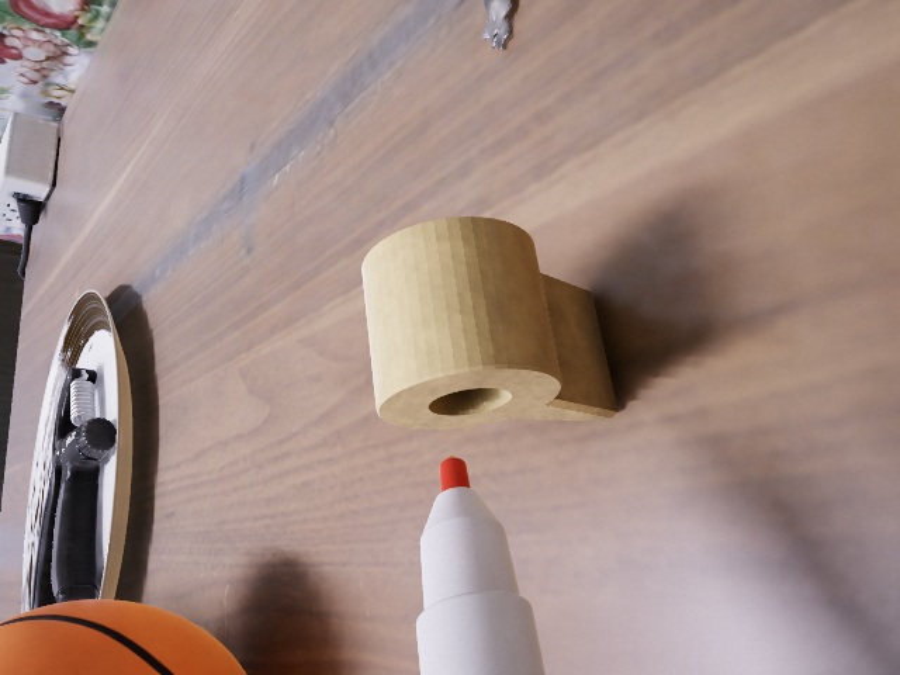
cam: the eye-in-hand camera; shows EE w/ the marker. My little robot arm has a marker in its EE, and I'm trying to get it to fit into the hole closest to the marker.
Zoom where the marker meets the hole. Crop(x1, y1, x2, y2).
crop(230, 185, 720, 675)
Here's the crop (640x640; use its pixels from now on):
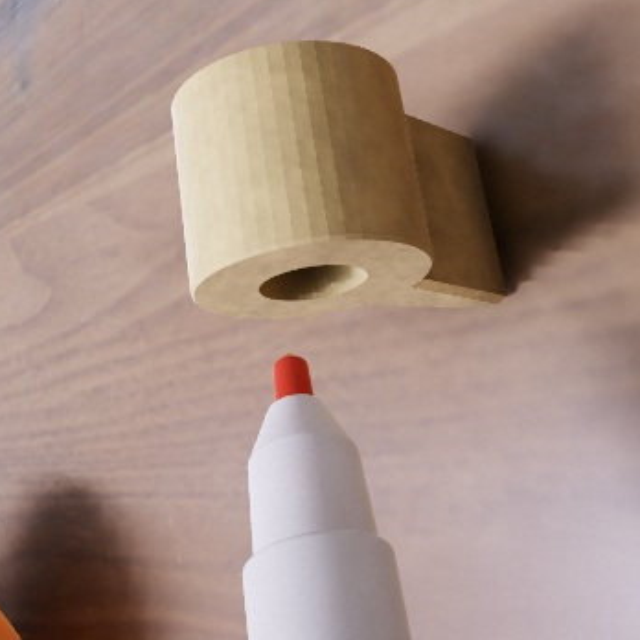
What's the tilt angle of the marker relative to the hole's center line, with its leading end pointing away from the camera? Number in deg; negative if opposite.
+20
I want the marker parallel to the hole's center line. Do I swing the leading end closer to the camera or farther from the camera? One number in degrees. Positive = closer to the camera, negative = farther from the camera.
+20
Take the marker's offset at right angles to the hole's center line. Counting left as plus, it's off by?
4 mm
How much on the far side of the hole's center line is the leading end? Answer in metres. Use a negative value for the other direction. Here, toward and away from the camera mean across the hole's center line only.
-0.004
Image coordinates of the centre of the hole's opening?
[313, 283]
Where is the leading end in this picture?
[288, 352]
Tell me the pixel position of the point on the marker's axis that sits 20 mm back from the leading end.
[309, 501]
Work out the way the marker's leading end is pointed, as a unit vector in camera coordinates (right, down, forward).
[-0.12, -0.73, 0.67]
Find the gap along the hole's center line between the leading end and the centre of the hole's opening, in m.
0.010
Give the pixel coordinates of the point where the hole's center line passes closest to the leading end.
[323, 354]
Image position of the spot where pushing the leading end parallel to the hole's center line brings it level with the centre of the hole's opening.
[278, 279]
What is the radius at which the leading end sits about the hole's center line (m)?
0.006
